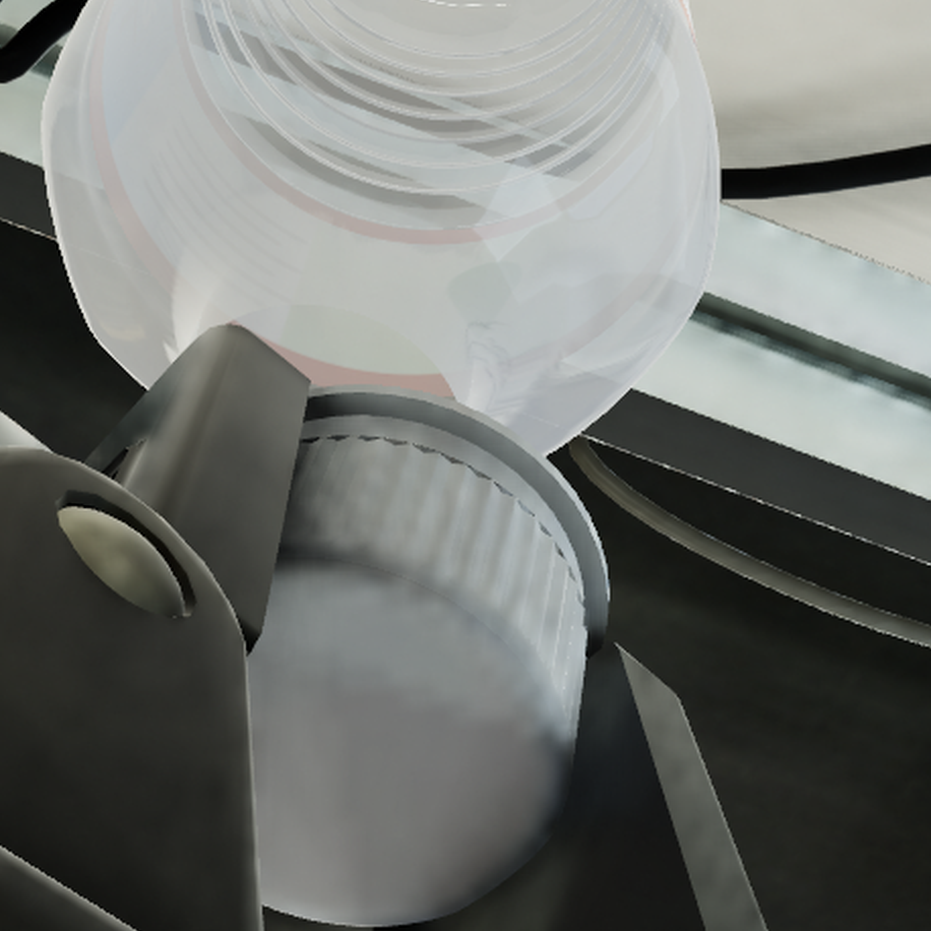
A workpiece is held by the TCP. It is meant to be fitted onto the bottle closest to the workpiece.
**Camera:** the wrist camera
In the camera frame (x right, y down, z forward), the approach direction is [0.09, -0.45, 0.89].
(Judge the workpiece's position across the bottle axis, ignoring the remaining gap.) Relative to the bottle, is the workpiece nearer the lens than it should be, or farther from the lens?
Nearer
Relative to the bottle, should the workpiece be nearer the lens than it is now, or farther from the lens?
Farther
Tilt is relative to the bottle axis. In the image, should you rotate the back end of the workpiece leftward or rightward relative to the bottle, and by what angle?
Rightward, 5°
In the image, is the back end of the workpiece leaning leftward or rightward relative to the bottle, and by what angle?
Leftward, 5°
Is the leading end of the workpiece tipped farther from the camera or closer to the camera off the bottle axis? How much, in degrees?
1° farther
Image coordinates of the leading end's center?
(385, 576)
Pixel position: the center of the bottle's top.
(335, 357)
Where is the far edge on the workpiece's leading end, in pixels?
(346, 744)
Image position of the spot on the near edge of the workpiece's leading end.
(430, 388)
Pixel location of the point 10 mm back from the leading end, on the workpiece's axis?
(353, 679)
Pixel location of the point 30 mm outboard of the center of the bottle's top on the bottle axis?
(274, 589)
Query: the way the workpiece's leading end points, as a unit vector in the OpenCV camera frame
[0.17, -0.42, 0.89]
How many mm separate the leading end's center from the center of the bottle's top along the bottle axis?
32.1 mm
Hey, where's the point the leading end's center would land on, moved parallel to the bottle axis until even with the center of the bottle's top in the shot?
(427, 327)
